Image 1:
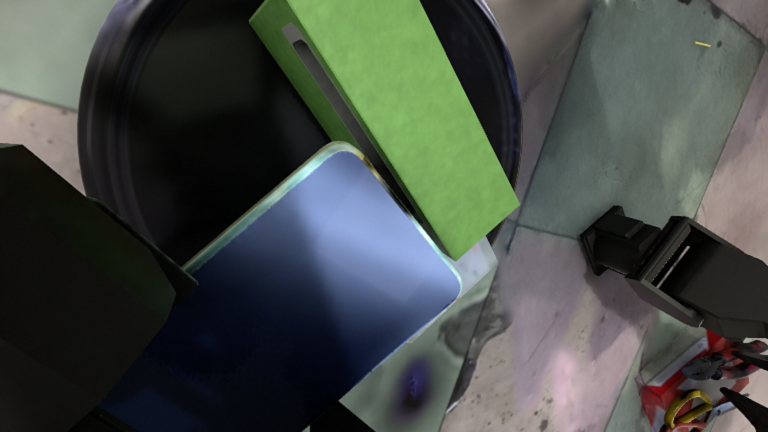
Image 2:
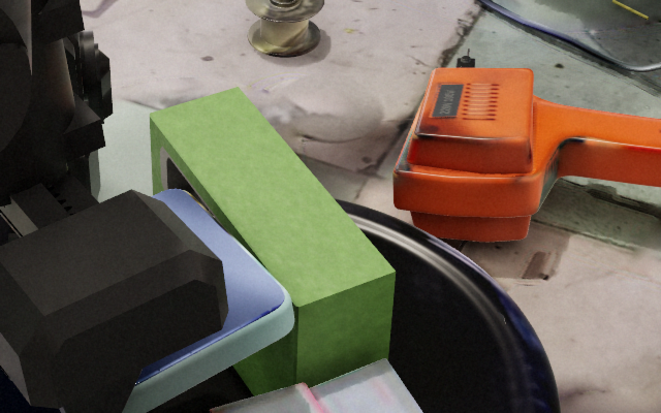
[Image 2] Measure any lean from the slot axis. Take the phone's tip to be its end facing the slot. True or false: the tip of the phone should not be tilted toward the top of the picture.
True

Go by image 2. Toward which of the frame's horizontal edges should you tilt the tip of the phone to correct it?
Toward the bottom edge

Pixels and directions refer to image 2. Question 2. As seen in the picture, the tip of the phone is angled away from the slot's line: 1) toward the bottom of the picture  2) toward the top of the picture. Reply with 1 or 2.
2

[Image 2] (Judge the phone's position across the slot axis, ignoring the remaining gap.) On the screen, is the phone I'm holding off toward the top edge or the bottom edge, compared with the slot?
bottom

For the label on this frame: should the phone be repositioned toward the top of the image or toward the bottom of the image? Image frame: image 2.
Top

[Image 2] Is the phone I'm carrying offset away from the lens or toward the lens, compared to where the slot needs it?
It's offset toward the lens.

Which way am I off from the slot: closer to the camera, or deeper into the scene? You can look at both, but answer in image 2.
Closer to the camera.

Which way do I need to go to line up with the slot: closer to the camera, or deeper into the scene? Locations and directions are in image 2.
Deeper into the scene.

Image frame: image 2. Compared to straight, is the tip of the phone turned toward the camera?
Yes
